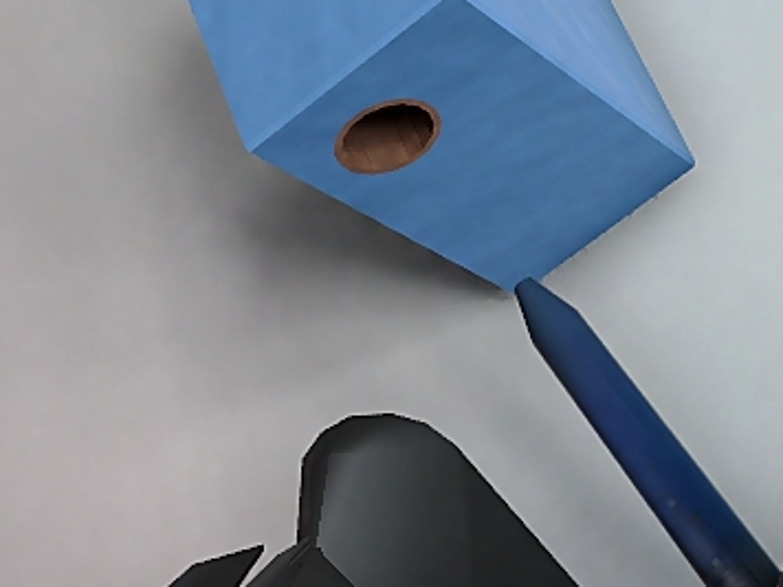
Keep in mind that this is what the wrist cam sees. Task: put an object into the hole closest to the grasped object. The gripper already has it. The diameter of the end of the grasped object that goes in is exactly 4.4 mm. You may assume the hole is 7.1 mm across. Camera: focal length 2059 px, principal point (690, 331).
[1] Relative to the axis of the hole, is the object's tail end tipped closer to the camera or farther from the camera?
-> farther

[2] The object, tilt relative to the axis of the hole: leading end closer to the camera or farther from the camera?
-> closer

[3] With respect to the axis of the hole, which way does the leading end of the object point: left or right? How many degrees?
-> left, 12 degrees

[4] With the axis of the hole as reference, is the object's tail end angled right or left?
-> right

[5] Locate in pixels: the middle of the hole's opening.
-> (388, 137)

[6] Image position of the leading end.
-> (522, 284)

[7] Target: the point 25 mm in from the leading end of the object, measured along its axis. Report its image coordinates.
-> (735, 567)

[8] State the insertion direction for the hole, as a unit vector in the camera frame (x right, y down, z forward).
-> [-0.39, -0.78, 0.48]

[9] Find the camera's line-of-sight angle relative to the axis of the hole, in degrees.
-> 53 degrees

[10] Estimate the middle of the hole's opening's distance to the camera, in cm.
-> 15.4 cm

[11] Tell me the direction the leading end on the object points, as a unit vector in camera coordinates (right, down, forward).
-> [-0.59, -0.76, 0.29]

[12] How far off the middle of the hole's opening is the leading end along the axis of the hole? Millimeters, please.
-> 16.7 mm

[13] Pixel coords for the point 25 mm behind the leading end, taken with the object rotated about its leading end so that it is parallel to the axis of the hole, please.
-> (660, 586)

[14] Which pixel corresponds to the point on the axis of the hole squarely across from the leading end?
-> (464, 313)

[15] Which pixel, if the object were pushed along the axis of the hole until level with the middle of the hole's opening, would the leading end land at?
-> (443, 109)
